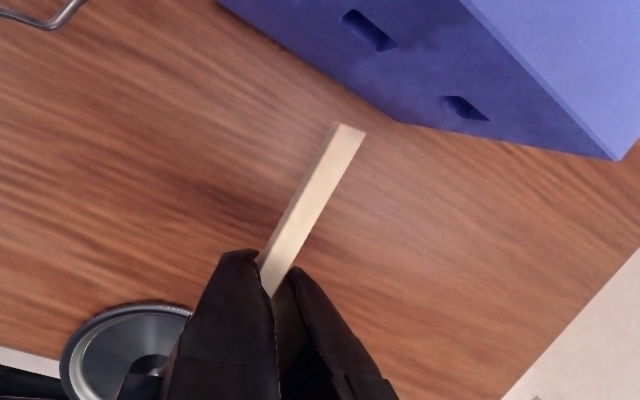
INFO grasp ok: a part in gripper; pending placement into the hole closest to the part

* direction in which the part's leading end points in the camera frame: [0.47, -0.86, -0.17]
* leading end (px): (351, 124)

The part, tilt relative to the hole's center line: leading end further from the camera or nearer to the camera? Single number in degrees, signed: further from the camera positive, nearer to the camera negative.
1.8

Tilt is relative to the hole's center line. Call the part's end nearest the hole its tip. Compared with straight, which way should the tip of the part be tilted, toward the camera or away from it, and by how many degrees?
Toward the camera, 1.8°
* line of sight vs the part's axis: 83.1 degrees

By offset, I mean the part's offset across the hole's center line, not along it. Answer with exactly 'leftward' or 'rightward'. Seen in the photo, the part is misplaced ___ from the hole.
rightward

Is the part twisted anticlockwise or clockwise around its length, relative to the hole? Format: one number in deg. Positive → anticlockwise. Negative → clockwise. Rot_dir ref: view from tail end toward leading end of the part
-0.9
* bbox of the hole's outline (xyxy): [337, 7, 400, 53]

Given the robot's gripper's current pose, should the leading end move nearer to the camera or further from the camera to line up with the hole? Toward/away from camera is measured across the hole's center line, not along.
nearer
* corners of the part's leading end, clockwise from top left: (336, 117), (344, 118), (367, 133), (358, 130)

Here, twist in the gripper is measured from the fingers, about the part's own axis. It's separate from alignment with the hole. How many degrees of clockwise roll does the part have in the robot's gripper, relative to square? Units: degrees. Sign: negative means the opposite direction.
-0.8
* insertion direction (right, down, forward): [0.48, -0.85, -0.20]
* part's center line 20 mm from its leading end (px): (314, 193)
